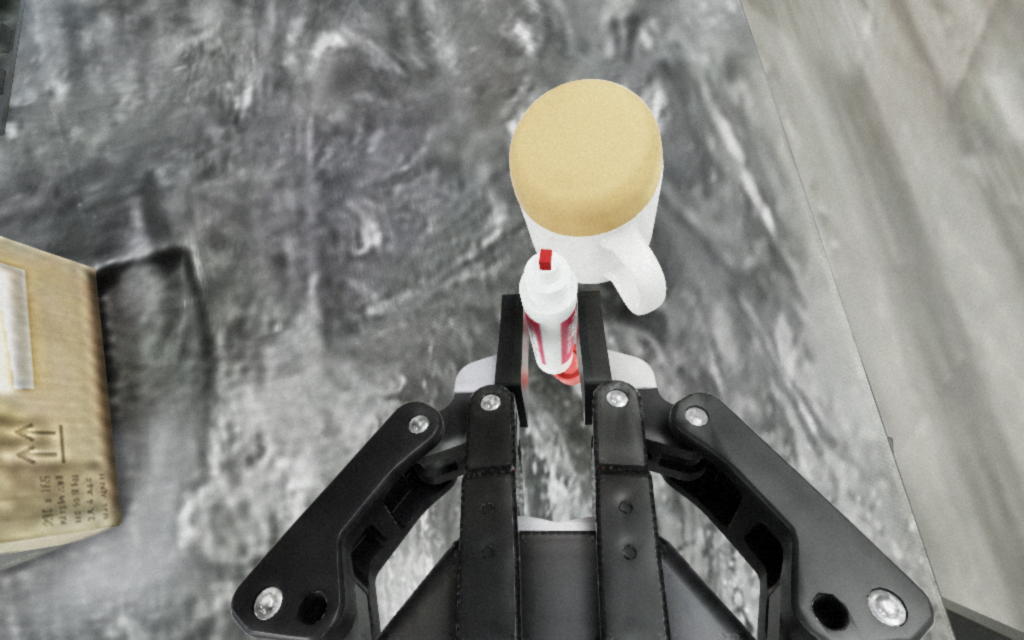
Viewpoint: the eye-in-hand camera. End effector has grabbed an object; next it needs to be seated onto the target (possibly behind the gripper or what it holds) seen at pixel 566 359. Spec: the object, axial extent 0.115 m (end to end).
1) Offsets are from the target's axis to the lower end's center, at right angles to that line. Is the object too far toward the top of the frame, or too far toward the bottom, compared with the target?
Too far toward the top
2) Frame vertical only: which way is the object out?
Toward the top
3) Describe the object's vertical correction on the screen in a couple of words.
Move it down
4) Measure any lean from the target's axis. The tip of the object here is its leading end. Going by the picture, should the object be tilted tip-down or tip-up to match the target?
tip-up
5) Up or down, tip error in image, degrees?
Down 3°
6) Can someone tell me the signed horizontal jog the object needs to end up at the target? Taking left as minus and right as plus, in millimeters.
+5.7 mm
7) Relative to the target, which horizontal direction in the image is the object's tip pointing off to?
Left
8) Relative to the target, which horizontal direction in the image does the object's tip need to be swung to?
Right
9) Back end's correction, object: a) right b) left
b
